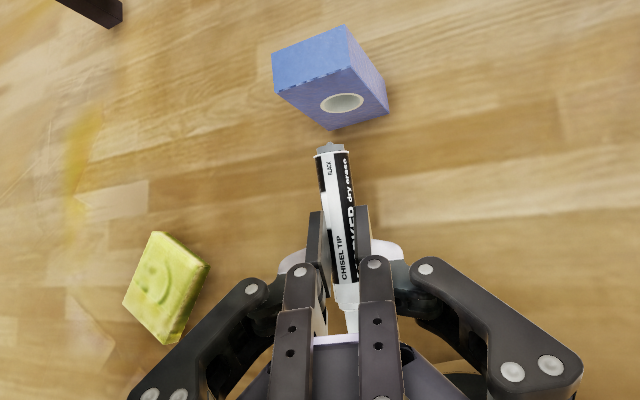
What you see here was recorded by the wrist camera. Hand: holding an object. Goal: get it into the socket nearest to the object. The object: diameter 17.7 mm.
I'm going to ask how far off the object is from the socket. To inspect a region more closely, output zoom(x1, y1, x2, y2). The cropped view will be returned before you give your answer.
zoom(200, 50, 410, 260)
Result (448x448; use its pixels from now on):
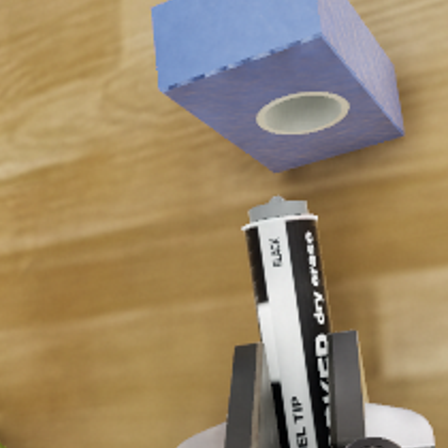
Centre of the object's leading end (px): (275, 196)
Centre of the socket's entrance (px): (302, 114)
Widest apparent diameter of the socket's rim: 79 px
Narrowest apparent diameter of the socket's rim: 34 px
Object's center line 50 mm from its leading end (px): (306, 409)
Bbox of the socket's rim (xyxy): [263, 95, 341, 131]
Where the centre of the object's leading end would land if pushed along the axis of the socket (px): (265, 112)
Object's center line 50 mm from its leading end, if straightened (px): (302, 409)
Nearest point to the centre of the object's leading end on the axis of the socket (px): (313, 196)

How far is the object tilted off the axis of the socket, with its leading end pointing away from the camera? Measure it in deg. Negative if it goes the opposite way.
-10

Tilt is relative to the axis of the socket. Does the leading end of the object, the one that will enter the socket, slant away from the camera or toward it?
toward

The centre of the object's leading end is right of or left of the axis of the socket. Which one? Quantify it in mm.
Left, 8.8 mm

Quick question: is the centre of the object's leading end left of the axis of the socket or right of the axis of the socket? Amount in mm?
Left, 8.8 mm

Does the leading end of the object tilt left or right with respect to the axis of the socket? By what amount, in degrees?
Left, 1 deg

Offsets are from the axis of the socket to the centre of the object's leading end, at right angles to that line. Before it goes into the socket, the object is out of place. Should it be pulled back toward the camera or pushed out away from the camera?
Pushed out
